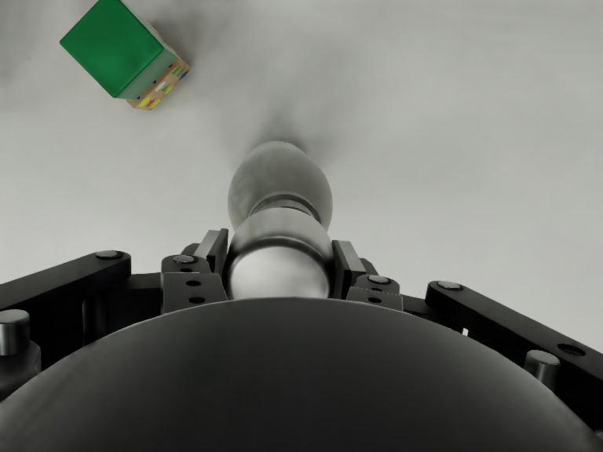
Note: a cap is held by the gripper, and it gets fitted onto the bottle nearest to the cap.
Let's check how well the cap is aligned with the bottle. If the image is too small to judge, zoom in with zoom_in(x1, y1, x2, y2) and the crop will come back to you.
zoom_in(180, 140, 370, 330)
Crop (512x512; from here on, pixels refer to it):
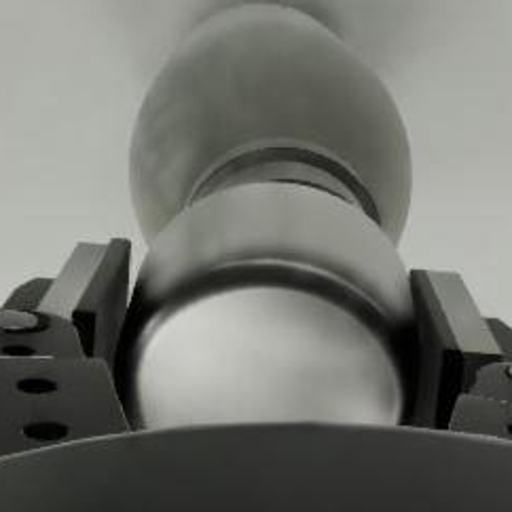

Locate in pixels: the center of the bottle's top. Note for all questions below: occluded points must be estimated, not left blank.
x=285, y=275

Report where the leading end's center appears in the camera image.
x=273, y=306

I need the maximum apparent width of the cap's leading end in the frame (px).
275

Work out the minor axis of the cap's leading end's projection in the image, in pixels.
244

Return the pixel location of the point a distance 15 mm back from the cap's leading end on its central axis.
x=271, y=357

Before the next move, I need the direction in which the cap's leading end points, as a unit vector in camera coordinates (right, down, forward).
[-0.02, -0.39, 0.92]

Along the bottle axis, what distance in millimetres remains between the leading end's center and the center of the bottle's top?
Can't tell exactly from nearly end-on: about 10 to 31 mm. A side view would settle it.

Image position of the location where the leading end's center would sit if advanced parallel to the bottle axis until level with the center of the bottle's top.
x=270, y=262

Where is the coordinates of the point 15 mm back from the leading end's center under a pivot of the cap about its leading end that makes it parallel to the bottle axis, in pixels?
x=276, y=338

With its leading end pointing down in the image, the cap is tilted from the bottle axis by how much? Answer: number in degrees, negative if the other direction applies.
-10.4

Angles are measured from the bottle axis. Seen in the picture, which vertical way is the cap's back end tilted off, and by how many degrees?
Down, 10.4°

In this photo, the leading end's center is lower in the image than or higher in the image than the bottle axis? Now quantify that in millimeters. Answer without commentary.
2.2 mm higher

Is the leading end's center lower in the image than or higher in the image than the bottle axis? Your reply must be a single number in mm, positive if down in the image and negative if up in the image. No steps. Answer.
-2.2

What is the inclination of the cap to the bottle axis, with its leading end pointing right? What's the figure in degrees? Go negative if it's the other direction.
+2.7

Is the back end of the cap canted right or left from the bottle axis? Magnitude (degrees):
2.7° left

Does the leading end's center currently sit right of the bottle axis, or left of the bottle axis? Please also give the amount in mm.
2.4 mm left

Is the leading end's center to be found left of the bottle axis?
Yes
